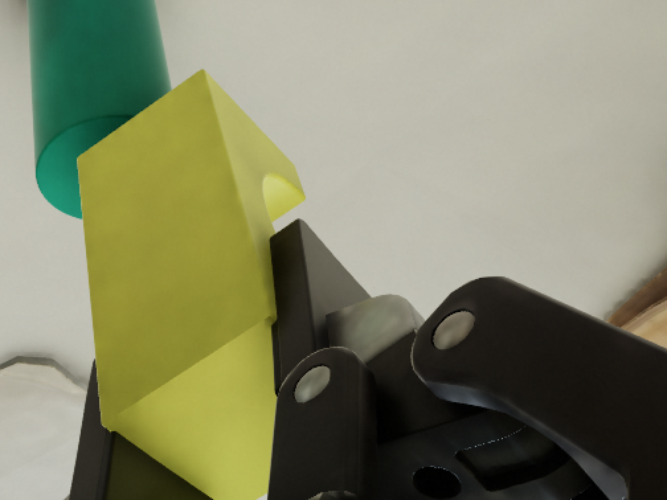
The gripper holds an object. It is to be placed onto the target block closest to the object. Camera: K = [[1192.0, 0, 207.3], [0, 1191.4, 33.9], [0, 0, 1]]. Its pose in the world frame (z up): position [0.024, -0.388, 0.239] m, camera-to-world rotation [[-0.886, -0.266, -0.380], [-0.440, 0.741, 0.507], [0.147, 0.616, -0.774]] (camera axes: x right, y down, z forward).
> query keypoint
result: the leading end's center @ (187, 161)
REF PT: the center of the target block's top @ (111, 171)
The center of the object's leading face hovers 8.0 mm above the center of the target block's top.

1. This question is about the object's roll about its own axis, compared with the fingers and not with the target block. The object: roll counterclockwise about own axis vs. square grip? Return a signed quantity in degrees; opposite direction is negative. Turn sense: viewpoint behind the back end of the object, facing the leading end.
-1.9
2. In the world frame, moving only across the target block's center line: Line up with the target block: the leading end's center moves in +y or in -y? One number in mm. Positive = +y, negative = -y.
13.6
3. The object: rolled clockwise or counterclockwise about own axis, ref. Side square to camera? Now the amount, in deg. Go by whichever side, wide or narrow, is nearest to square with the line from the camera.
27.1° counterclockwise
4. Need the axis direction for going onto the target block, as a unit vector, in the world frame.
[0.00, 0.00, -1.00]
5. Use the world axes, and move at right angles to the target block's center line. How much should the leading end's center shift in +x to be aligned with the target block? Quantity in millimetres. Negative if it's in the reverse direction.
8.5
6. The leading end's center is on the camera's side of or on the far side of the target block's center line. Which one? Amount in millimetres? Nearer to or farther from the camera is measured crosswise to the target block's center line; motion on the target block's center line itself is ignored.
7.4 mm to the camera's side
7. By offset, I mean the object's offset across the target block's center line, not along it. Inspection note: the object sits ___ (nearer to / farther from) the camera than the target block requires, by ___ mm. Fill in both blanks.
Nearer to, 7.4 mm
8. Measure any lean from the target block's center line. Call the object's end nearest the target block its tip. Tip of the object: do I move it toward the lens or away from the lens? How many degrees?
Toward the lens, 7.2°
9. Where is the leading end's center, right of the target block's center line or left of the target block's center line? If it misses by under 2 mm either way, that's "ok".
right
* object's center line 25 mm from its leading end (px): (208, 253)
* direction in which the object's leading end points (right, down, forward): [-0.15, -0.51, 0.85]
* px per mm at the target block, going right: 5.3
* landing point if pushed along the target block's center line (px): (181, 131)
